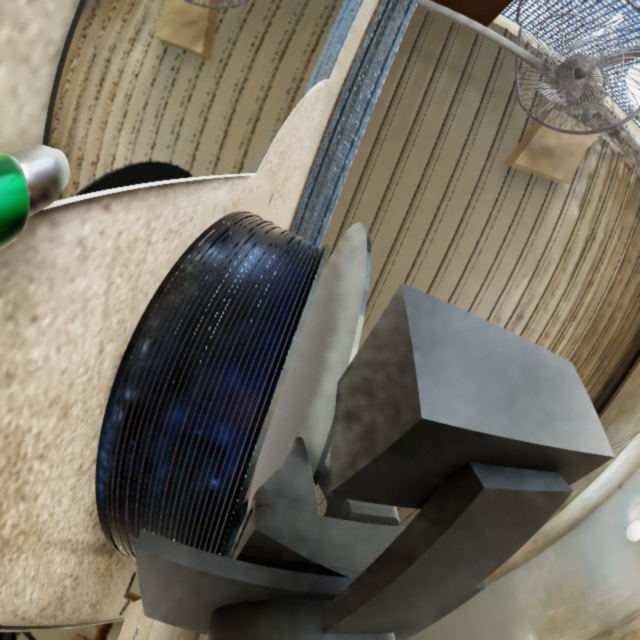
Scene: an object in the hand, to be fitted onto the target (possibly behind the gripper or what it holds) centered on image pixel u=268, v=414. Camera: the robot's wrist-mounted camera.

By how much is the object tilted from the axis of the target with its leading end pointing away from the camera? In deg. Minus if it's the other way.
-4
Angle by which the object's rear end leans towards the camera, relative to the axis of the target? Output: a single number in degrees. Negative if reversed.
-4
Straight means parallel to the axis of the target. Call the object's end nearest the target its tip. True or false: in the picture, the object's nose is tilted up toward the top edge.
False
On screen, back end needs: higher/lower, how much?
Lower, 2°
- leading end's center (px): (290, 394)
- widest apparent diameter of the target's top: 365 px
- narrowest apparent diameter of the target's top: 9 px
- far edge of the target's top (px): (268, 409)
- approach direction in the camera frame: [-0.94, -0.34, -0.07]
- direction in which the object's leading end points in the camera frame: [-0.93, -0.33, -0.14]
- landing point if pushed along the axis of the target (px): (276, 389)
